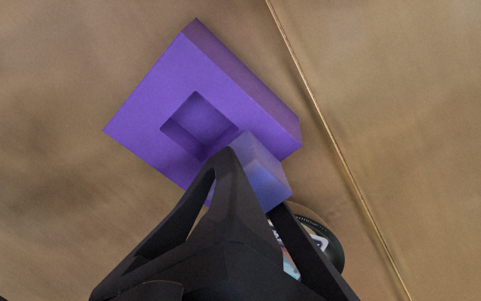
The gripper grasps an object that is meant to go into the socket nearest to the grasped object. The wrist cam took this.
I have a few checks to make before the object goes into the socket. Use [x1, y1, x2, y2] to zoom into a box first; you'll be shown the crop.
[100, 0, 360, 260]
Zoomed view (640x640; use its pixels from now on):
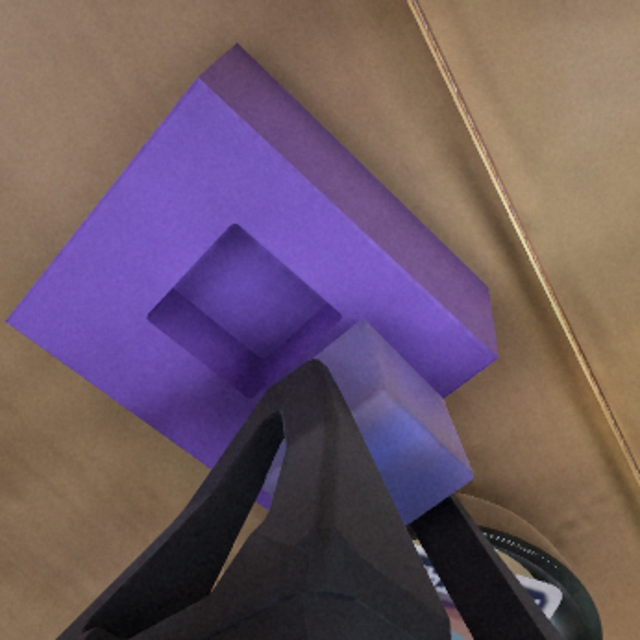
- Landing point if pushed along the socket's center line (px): (353, 386)

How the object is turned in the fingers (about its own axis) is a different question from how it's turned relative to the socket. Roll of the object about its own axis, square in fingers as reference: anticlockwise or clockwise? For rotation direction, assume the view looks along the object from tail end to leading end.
Clockwise

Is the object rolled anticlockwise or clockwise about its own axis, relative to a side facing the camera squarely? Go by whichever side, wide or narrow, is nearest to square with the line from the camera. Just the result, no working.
Anticlockwise

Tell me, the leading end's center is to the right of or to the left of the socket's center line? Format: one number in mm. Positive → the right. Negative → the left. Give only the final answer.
27

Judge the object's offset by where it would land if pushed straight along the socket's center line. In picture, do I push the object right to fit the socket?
No
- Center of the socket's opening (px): (242, 317)

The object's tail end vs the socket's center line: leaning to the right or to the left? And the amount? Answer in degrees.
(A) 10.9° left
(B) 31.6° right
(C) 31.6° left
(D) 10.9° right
D

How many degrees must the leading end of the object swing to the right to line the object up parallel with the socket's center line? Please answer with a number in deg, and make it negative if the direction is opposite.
10.9
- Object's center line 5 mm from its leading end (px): (354, 413)
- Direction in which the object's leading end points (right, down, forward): [-0.11, -0.52, 0.85]
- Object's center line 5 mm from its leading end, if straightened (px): (349, 414)

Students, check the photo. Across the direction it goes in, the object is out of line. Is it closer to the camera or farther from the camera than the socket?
Farther

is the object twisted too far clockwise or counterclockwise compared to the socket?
clockwise

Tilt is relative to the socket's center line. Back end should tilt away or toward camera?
away

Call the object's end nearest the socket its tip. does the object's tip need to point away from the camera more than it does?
no
